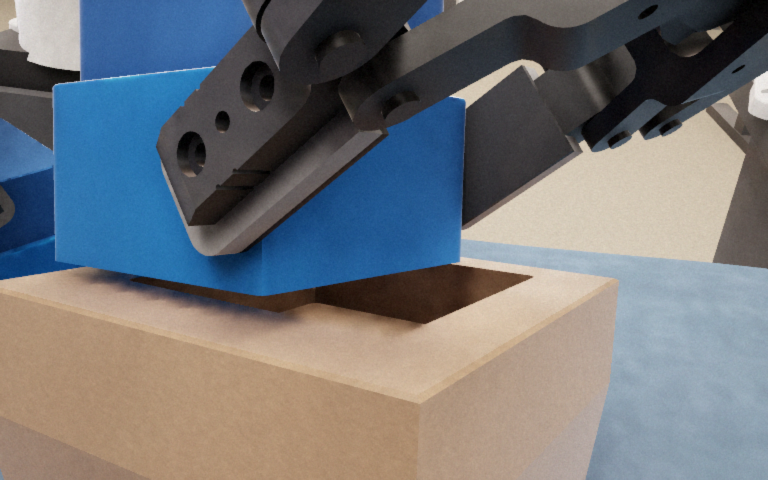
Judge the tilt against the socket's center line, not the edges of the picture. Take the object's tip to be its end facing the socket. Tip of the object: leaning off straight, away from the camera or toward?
Toward
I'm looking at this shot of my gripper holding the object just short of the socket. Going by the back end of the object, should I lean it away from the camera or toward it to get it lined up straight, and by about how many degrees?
Toward the camera, 3°
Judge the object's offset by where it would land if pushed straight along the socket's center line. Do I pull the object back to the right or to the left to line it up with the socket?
right
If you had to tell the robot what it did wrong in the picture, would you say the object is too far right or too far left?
I'd say it's too far left.
